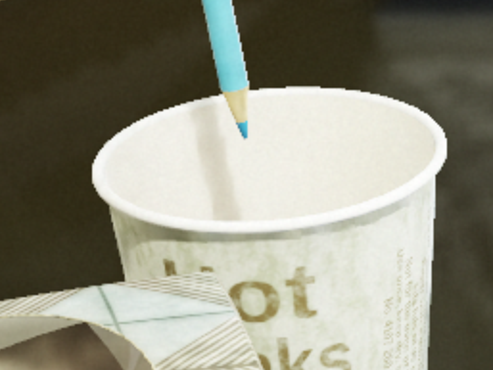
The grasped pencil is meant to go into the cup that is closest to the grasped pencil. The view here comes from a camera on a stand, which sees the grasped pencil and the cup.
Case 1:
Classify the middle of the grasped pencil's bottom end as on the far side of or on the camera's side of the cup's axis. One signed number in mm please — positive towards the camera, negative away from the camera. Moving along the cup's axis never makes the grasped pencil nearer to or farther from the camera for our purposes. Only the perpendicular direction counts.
1.0
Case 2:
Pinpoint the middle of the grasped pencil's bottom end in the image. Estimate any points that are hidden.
(245, 139)
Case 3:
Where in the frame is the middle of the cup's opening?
(269, 152)
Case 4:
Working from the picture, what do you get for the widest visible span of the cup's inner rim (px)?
334
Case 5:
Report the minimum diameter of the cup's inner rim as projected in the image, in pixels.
128
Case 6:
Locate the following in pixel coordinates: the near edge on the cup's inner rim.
(275, 219)
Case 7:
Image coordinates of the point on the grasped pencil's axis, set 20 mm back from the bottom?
(230, 66)
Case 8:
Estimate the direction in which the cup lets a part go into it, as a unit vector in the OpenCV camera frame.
[0.07, 0.92, 0.38]
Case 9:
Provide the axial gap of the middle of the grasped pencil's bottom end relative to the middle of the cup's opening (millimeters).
4.7
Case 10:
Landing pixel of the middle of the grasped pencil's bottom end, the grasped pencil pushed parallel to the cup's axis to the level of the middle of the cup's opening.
(247, 156)
